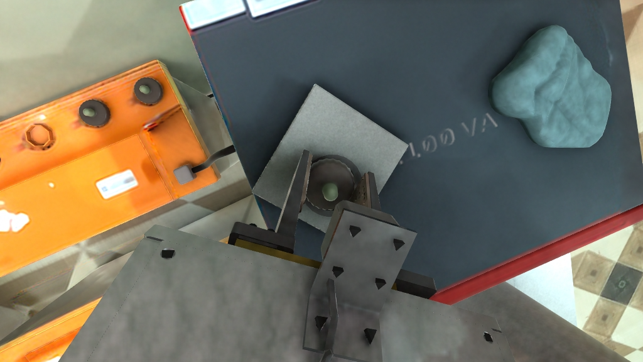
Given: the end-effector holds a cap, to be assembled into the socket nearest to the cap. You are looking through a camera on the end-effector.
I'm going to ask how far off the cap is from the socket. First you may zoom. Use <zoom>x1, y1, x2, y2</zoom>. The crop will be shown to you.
<zoom>260, 120, 380, 240</zoom>
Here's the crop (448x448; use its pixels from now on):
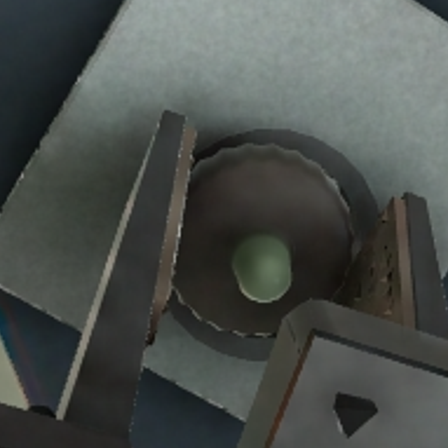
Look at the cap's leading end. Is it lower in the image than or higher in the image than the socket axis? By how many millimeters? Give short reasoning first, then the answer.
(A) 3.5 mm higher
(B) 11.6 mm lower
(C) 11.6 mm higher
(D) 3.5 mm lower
Leading end at [255, 233], socket at [268, 246]
Gap along the axis ≈ 4.7 mm
Pushed straight in, it lands at [251, 229]
Its miss has a component of 18.0 px toward the top of the picture
Scale that way ≈ 5.11 px/mm
Offset = 18.0 / 5.11 = 3.5 mm
Answer: A
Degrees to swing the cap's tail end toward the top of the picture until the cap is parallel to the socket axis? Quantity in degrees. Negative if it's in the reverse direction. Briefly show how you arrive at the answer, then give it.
Leading end at [255, 233]
20 mm back along its center line: [263, 272]
If it were straight, that would be at [274, 251]
The difference has a component of 21.9 px toward the bottom of the picture
At about 5.73 px/mm, that's 21.9 / 5.73 = 3.8 mm
Its tail end leans asin(3.8 / 20) = 11° that way, so its leading end points toward the top of the picture
Answer: 11
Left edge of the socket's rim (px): [174, 249]
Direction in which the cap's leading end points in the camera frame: [-0.05, -0.34, 0.94]
